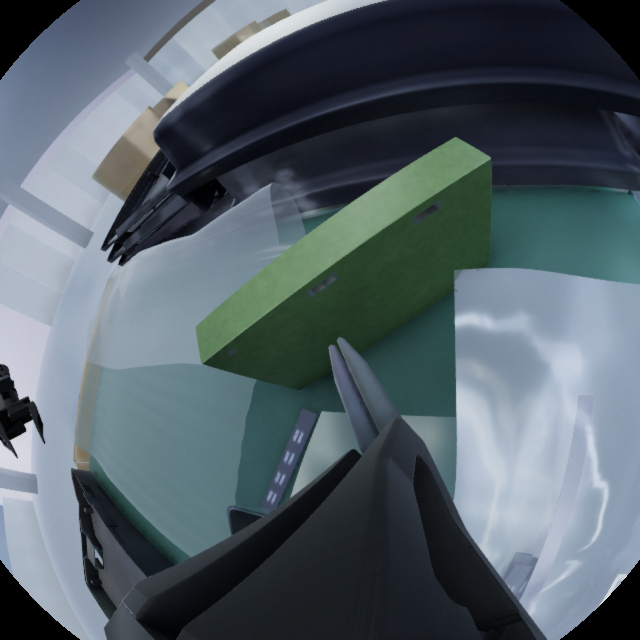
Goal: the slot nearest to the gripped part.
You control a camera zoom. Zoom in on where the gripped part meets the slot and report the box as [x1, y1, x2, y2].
[220, 230, 440, 450]
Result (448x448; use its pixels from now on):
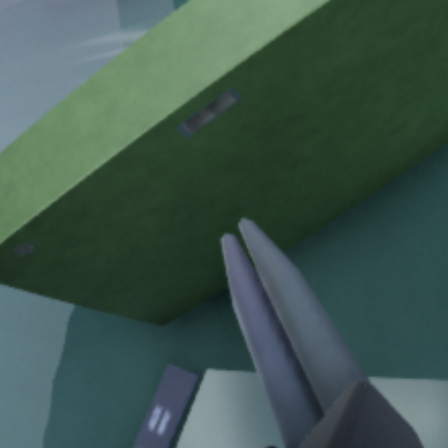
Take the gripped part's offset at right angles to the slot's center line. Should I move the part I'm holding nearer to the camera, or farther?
I should move it nearer.
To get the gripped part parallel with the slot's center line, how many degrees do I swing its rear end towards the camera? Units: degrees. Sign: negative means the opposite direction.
-2
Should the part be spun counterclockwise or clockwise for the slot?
Clockwise
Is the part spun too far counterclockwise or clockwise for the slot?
Counterclockwise
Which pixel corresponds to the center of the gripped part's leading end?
(233, 225)
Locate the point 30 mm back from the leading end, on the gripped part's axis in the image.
(301, 363)
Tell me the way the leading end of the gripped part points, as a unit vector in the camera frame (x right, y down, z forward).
[-0.36, -0.75, 0.56]
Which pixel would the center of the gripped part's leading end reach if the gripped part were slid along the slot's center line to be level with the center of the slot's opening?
(187, 133)
